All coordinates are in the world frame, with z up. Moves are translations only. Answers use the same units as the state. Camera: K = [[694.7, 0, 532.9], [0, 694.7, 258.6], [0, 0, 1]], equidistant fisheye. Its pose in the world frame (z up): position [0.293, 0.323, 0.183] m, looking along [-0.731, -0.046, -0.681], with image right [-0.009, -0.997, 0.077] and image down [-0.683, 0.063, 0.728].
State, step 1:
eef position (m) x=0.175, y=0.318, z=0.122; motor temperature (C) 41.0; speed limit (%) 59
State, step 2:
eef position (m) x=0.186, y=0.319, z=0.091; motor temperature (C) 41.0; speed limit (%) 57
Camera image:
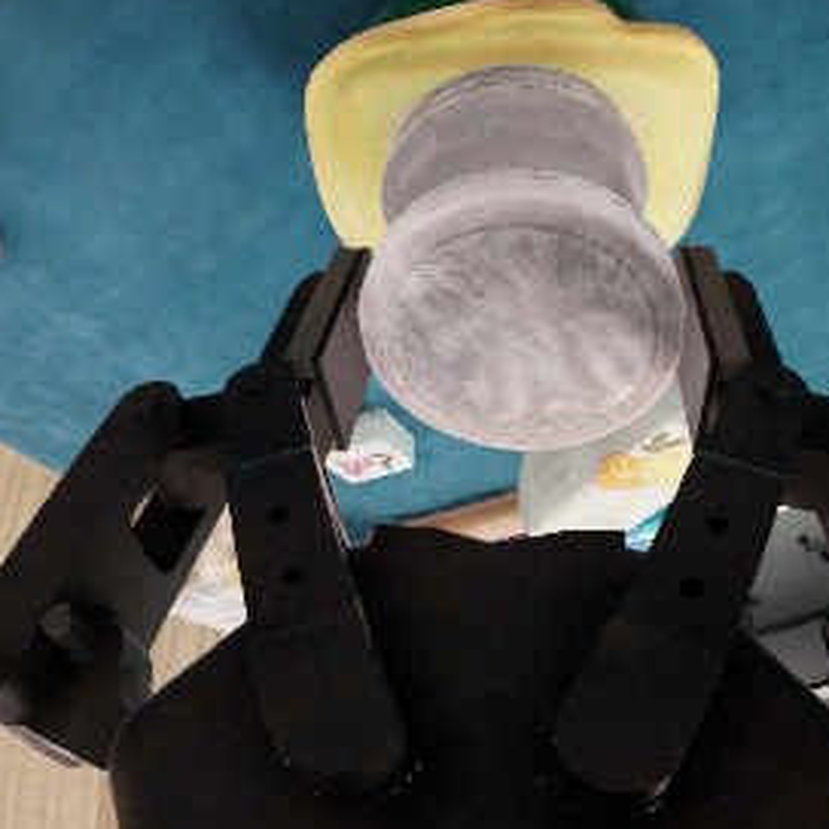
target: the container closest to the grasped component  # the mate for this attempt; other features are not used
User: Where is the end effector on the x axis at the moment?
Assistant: 0.186
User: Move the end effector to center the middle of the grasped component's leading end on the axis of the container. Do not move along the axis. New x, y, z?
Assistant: x=0.185, y=0.318, z=0.091
